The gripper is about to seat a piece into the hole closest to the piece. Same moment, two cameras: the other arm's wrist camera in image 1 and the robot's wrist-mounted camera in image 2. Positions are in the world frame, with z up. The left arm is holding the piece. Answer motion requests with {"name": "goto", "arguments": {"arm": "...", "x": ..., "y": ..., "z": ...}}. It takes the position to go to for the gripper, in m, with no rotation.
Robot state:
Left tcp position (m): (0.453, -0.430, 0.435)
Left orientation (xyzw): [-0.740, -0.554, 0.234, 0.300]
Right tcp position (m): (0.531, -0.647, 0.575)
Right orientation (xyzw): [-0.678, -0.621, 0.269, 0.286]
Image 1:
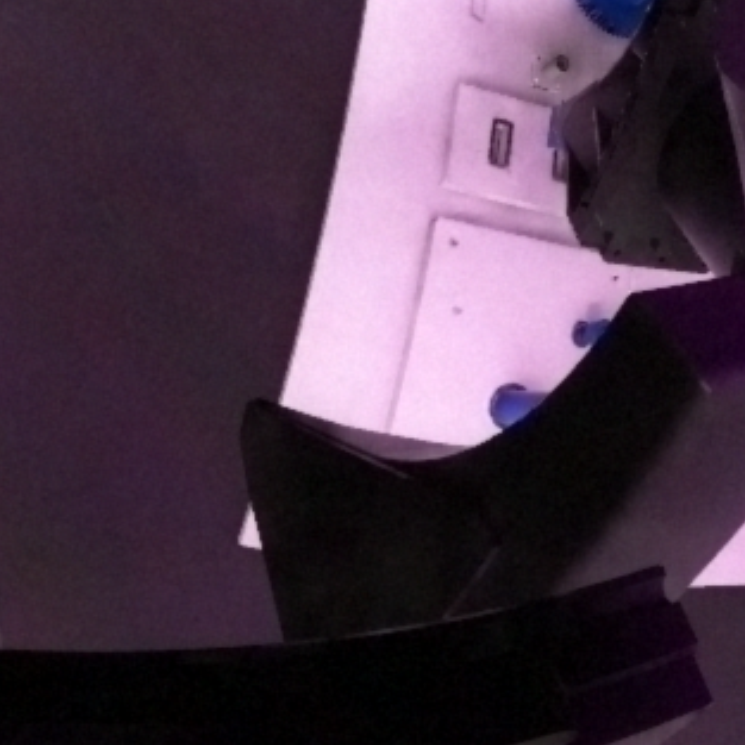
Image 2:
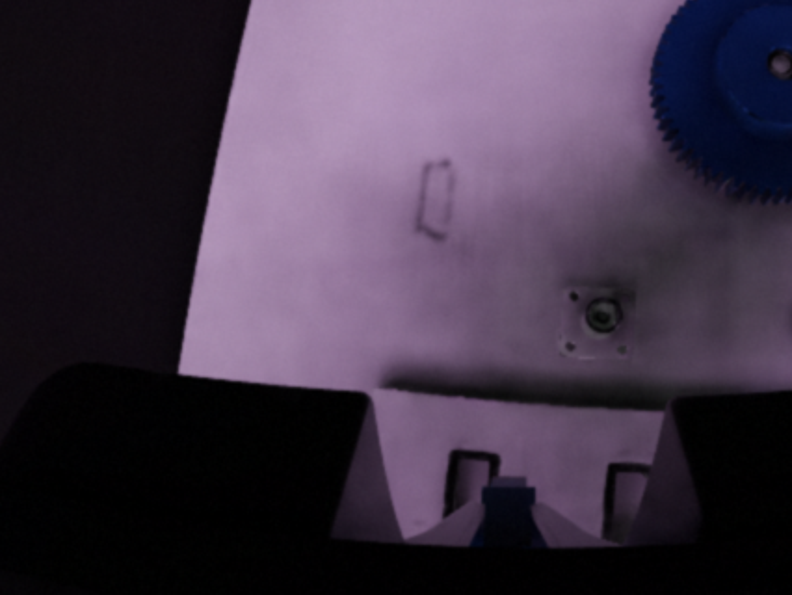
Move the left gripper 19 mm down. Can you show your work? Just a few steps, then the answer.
Now at (0.453, -0.430, 0.435)
Move by (0.000, 0.000, -0.019)
x: 0.453 + 0.000 = 0.453
y: -0.430 + 0.000 = -0.430
z: 0.435 - 0.019 = 0.416
Final answer: {"name": "goto", "arguments": {"arm": "left", "x": 0.453, "y": -0.430, "z": 0.416}}
